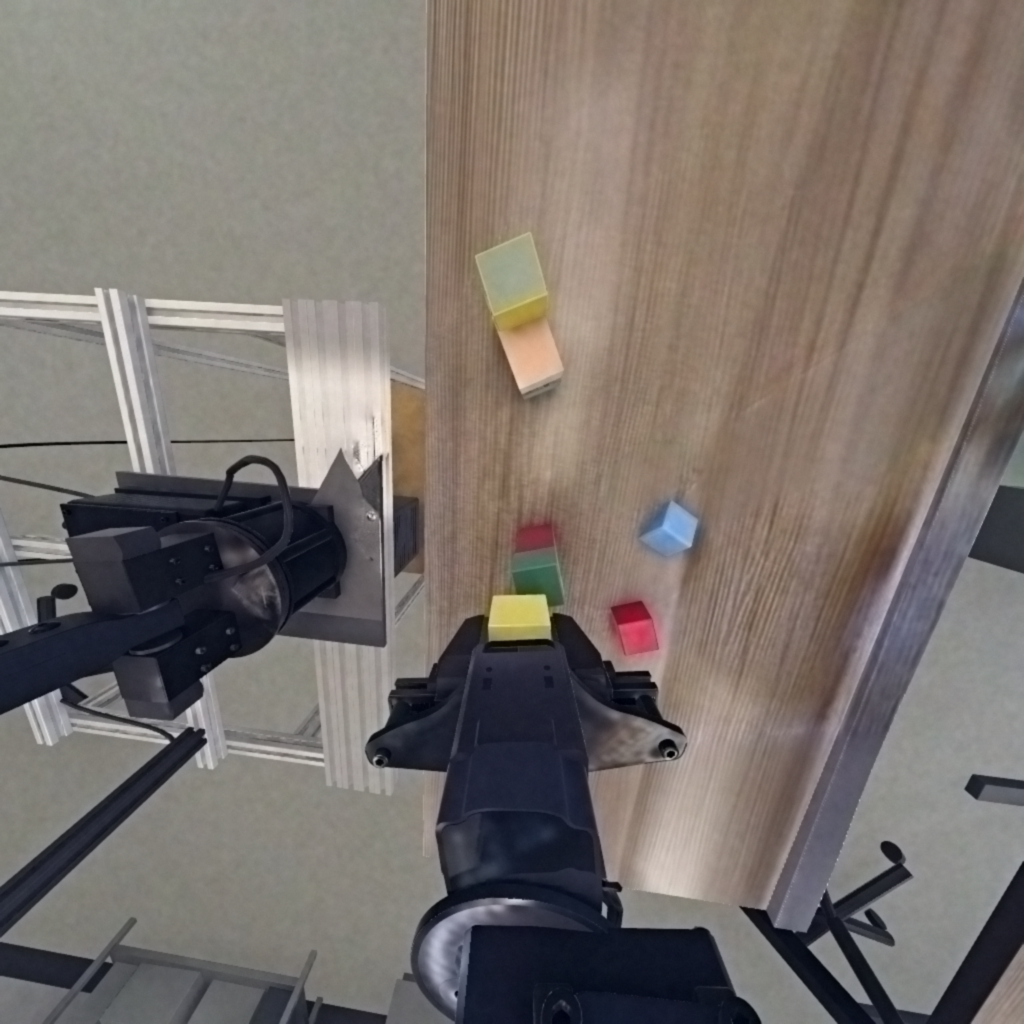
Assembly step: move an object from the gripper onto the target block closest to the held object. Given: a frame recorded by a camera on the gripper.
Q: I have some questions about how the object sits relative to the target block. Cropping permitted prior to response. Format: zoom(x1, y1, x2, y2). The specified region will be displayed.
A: zoom(420, 550, 570, 700)
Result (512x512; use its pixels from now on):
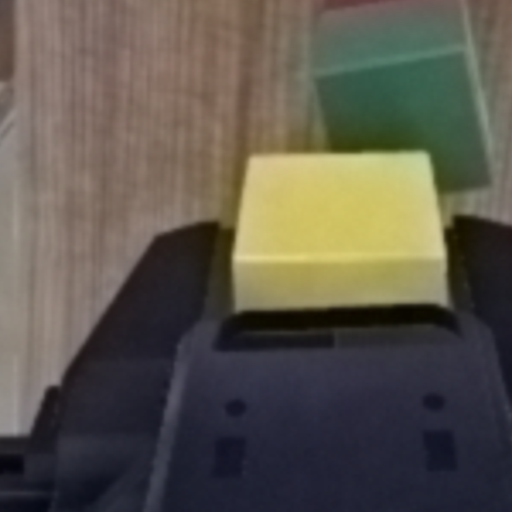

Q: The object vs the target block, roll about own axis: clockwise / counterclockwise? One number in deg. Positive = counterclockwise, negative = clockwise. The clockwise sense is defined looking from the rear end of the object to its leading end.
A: -11

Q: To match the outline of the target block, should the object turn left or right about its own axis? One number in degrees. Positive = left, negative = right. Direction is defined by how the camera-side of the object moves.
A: +11

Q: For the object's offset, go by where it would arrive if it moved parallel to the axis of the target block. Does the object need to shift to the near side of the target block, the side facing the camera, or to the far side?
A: near

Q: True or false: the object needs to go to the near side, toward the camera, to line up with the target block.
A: True

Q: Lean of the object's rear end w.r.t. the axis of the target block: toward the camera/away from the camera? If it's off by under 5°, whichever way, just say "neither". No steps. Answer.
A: neither

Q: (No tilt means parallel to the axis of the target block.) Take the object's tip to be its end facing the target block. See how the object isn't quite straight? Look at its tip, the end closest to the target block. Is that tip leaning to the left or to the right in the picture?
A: Left

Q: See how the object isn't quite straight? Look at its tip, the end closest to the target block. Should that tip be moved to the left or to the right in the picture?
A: Right
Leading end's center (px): x=341, y=233
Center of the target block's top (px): x=403, y=131
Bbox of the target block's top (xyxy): [305, 43, 499, 216]
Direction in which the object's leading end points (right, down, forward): [0.02, -0.21, 0.98]
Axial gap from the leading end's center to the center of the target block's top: 23.9 mm
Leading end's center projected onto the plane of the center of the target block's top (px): x=348, y=161
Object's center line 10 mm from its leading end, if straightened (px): x=337, y=270
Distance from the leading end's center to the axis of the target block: 11.7 mm
